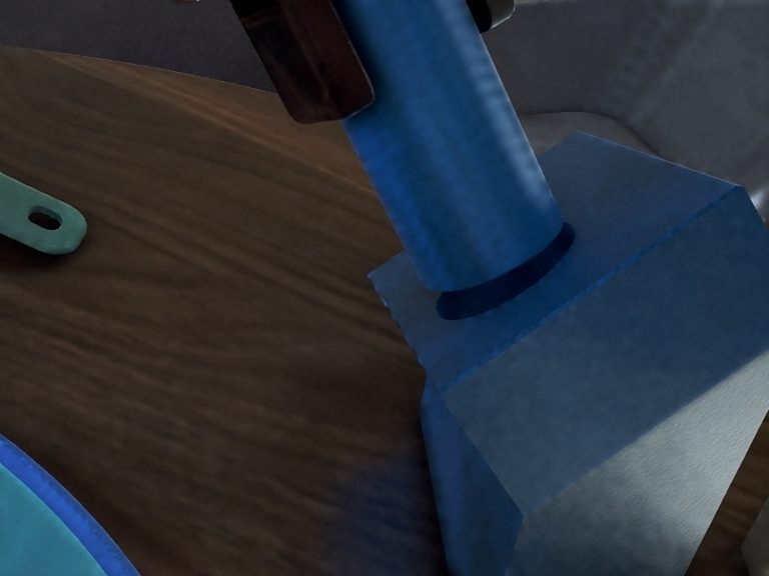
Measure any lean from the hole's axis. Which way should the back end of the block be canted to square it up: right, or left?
It should be canted left.
